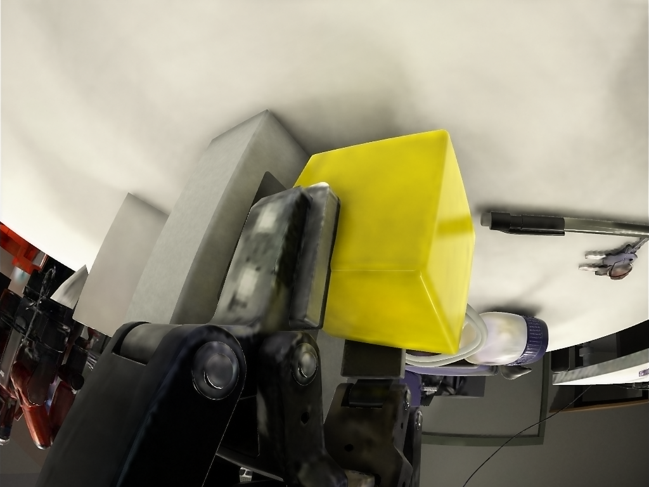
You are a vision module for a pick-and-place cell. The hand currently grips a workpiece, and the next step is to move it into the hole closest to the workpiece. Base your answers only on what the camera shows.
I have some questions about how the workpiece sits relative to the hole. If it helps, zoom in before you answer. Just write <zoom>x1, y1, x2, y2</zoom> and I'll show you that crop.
<zoom>130, 80, 480, 430</zoom>
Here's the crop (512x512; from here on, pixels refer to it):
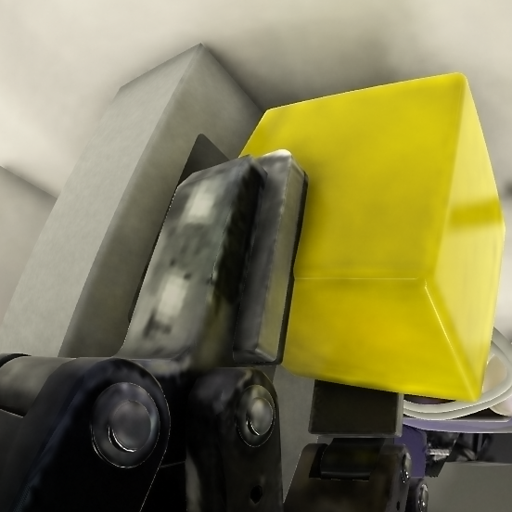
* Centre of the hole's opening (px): (235, 269)
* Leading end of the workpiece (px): (278, 246)
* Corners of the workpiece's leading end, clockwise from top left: (264, 107), (345, 231), (291, 376), (169, 271)
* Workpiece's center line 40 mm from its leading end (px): (435, 245)
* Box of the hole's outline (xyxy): [125, 130, 305, 392]
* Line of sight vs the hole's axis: 49 degrees
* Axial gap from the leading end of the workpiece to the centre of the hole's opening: 10.3 mm
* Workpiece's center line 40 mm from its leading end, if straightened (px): (436, 227)
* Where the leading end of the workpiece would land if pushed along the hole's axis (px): (246, 250)
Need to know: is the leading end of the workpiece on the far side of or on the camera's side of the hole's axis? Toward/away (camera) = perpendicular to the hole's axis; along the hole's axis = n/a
Far side
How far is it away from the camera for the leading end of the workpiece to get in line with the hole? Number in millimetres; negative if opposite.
-5.3
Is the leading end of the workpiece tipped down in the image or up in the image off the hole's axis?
Up
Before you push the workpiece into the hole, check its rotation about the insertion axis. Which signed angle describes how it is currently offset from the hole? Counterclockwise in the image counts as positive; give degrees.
-7°
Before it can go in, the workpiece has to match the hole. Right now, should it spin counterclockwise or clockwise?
counterclockwise
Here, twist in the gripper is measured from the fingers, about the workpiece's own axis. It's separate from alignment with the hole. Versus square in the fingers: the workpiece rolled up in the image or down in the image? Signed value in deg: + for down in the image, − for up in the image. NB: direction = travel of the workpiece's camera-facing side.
-6
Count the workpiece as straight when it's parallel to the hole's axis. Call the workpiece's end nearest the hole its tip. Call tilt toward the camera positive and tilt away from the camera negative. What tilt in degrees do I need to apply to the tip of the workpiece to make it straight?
+2°
